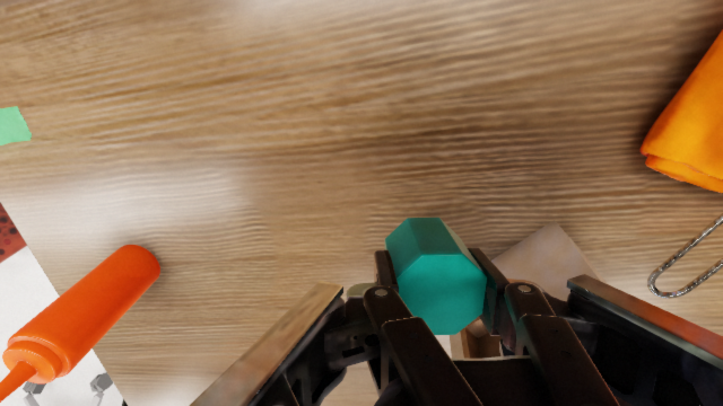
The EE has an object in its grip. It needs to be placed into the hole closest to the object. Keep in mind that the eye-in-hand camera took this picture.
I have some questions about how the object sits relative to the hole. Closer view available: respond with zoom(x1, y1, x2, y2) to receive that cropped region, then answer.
zoom(390, 156, 640, 406)
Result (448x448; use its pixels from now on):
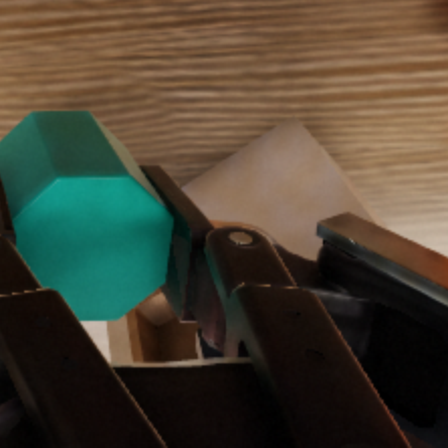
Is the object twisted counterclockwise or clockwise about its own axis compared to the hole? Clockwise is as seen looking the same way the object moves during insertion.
counterclockwise
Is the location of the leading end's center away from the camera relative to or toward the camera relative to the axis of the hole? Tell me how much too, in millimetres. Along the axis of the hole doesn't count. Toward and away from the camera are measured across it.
2.4 mm toward
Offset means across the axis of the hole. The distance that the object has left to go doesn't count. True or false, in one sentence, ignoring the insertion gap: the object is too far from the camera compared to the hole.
False, it is not too far from the camera.
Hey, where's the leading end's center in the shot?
[119, 251]
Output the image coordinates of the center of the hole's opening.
[203, 333]
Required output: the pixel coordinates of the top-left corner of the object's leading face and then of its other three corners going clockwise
[76, 232], [124, 191], [175, 276], [113, 325]
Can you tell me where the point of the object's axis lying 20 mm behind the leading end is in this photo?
[67, 204]
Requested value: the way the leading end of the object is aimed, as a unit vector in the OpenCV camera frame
[0.71, 0.66, 0.23]
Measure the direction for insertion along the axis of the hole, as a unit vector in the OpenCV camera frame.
[0.71, 0.68, 0.21]
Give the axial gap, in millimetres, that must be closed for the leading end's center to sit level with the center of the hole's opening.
37.2 mm
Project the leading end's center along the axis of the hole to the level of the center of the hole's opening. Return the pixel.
[208, 336]
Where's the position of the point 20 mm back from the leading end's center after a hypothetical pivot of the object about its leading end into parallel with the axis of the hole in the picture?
[67, 202]
